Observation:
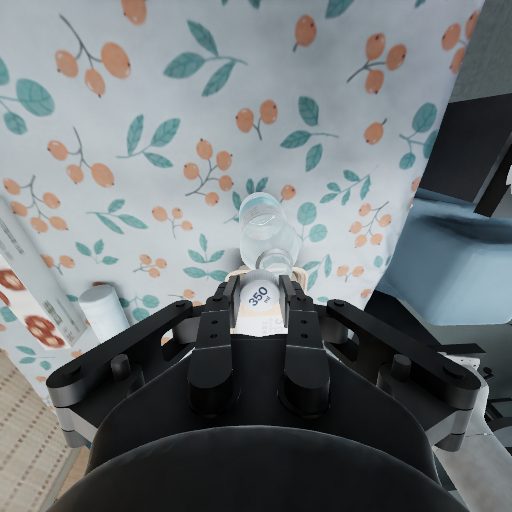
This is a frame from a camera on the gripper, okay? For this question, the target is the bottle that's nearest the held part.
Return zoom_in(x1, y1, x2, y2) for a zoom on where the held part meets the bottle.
zoom_in(210, 210, 320, 320)
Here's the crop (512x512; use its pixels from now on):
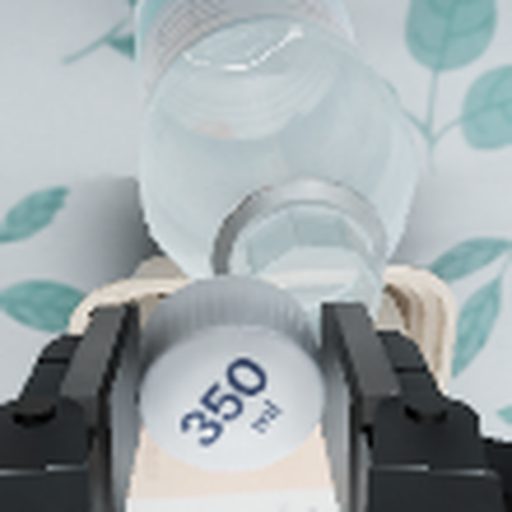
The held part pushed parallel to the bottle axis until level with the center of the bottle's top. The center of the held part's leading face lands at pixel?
(226, 337)
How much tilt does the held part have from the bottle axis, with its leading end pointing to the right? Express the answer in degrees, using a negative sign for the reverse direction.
1.6
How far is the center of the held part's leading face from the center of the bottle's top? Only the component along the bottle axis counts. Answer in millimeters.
3.0 mm
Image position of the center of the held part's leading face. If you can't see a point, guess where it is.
(227, 348)
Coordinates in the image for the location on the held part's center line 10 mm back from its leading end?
(231, 386)
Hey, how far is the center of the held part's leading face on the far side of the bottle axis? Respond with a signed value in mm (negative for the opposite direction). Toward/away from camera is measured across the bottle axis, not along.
3.2
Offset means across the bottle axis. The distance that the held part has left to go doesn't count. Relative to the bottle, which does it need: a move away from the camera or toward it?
toward
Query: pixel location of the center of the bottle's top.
(313, 304)
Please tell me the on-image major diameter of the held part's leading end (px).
176 px
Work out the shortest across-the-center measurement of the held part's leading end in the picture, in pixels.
142 px
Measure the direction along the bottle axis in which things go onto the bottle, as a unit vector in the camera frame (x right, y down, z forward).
[-0.07, -0.50, 0.87]
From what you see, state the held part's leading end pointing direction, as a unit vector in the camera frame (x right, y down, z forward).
[-0.04, -0.48, 0.88]
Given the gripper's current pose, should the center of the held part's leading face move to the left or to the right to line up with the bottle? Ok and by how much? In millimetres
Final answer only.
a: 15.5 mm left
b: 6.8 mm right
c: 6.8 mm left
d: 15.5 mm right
d
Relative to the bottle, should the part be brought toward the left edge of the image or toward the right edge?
It should be brought toward the right edge.
